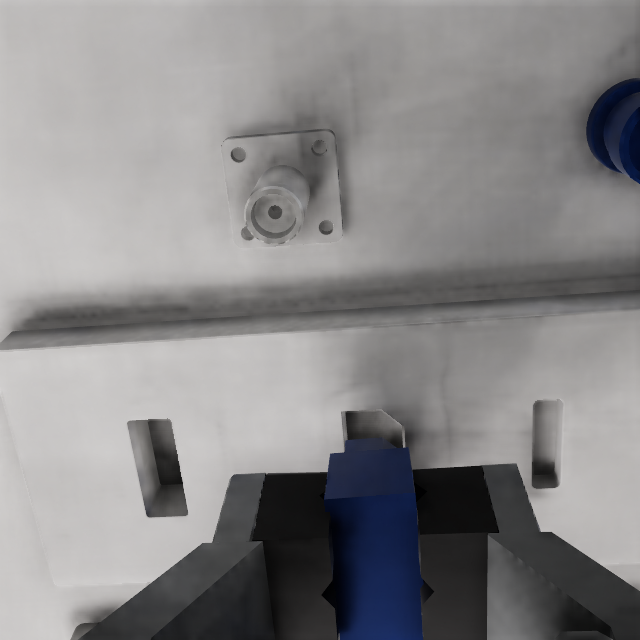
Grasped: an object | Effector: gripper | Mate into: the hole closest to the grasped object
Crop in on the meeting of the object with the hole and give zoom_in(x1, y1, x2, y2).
zoom_in(200, 260, 580, 640)
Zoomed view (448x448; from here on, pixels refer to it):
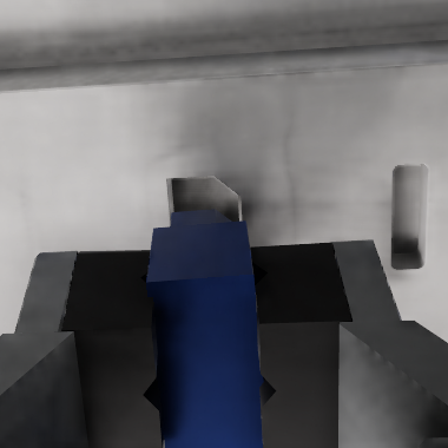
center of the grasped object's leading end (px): (206, 266)
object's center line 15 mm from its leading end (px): (207, 316)
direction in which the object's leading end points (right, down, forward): [0.06, -0.20, 0.98]
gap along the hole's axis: 0.0047 m
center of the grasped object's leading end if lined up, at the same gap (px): (207, 253)
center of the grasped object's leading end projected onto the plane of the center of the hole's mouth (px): (205, 246)

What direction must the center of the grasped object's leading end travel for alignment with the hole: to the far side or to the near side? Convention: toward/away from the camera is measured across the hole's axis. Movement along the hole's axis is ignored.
near side

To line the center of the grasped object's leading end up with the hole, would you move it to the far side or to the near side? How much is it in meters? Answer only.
near side, 0.0021 m

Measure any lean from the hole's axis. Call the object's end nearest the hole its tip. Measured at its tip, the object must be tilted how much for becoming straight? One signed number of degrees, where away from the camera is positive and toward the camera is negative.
-10.9°

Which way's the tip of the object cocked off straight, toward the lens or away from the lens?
Away

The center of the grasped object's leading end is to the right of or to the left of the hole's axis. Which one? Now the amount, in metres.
left, 0.0002 m

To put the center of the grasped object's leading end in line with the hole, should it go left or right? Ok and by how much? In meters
right, 0.0002 m
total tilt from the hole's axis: 10.9°
